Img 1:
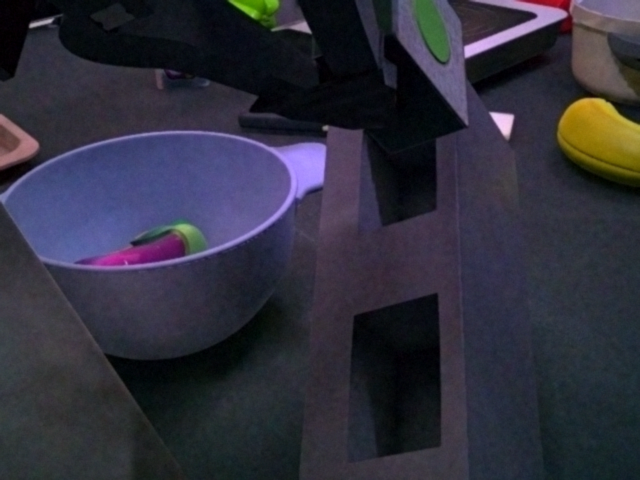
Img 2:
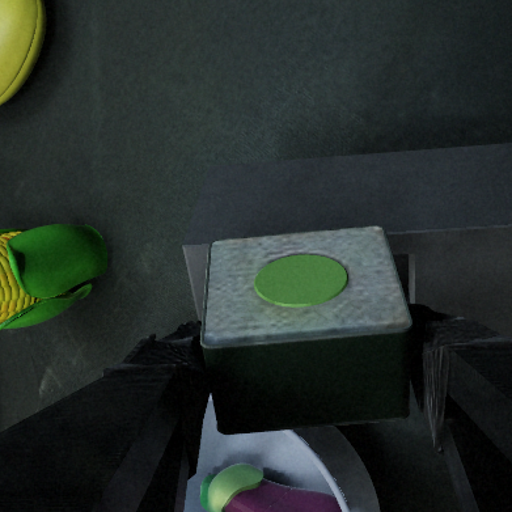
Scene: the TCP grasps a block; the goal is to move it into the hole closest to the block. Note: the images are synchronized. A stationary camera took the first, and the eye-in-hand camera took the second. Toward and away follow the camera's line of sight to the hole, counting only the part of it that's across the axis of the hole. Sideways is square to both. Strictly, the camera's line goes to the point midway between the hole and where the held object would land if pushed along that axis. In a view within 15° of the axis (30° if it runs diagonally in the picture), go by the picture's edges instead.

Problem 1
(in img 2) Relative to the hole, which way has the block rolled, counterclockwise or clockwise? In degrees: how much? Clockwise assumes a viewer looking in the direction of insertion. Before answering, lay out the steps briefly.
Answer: Across its leading end, its midline runs from [216, 281] to [383, 266]
Matched to the hole, that would run from [216, 283] to [383, 265]
So it's rolled about 2° clockwise
Answer: Clockwise, 2 degrees
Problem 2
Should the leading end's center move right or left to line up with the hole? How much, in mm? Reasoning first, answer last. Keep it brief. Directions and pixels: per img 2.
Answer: Leading end at [299, 274], hole at [336, 299]
Gap along the axis ≈ 16.8 mm
Pushed straight in, it lands at [302, 237]
Its miss has a component of 36.4 px left
Scale that way ≈ 4.05 px/mm
Offset = 36.4 / 4.05 = 9.0 mm
Answer: Right, 9.0 mm
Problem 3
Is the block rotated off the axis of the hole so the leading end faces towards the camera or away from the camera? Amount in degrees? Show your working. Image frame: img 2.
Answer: If it were straight, the block would be seen about 32° from end-on
It's seen about 32° from end-on
Its tail end leans 32 - 32 = 0°
Answer: 0 degrees
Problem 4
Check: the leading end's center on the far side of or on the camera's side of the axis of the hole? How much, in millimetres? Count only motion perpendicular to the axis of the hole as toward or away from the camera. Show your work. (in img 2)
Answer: Img 2: leading end at [299, 274], hole at [336, 299]
Img 1: leading end at [428, 87], hole at [397, 167]
Let g be the gap along the axis, d the offset away from img 2's camera, and s the offset to the right in img 2
s ≈ -9.0 mm
In img 2 it looks -5.3 mm out along the axis: 0.55 g + 0.83 d + 0.04 s = -5.3
In img 1 it looks 19.2 mm across the axis (right is positive): -0.82 d - 0.58 s = 19.2
Solving: g = 16.7 mm, d = -17.0 mm
Answer: Camera's side, 17.0 mm
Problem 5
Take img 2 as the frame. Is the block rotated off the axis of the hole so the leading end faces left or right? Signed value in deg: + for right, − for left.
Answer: -6
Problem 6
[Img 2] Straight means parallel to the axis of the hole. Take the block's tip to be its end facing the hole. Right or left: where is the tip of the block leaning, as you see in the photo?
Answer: left
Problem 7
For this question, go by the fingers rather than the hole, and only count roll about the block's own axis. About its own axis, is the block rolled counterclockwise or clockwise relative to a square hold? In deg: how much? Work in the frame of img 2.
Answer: Counterclockwise, 3 degrees
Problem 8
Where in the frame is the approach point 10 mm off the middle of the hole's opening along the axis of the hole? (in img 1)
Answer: [379, 145]
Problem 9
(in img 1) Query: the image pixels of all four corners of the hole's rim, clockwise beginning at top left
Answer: [362, 130], [435, 102], [437, 209], [357, 235]
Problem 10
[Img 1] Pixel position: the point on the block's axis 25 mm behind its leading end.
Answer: [380, 28]
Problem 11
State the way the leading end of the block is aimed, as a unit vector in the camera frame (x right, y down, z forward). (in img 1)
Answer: [0.55, 0.45, 0.71]
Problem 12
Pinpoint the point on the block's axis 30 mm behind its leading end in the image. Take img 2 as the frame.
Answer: [307, 358]
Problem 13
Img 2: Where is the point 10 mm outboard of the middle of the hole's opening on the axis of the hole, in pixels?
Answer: [335, 321]
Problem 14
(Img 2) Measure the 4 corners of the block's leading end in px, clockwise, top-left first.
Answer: [209, 239], [383, 223], [382, 307], [222, 321]
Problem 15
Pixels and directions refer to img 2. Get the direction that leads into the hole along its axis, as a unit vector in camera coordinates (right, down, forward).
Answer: [0.07, -0.62, 0.78]
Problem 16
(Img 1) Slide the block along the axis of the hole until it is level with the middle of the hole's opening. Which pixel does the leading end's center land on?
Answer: [455, 127]
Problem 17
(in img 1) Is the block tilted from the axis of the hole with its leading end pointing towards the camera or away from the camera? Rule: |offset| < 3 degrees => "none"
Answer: Away
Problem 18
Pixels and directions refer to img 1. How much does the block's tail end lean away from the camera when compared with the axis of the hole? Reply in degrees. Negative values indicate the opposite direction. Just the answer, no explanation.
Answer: -5
